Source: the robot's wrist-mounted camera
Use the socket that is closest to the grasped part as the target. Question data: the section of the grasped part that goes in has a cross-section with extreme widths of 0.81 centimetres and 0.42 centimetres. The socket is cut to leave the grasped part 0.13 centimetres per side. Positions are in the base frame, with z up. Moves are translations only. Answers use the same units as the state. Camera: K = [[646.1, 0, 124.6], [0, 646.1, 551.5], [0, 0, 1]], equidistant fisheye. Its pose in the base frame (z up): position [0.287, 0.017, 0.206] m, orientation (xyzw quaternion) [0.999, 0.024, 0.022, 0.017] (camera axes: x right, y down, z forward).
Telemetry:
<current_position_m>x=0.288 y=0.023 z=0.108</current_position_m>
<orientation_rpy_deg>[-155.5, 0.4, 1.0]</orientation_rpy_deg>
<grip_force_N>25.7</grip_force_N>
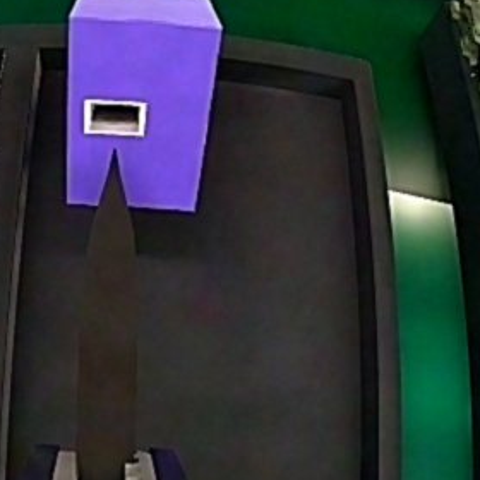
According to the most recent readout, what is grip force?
25.7 N
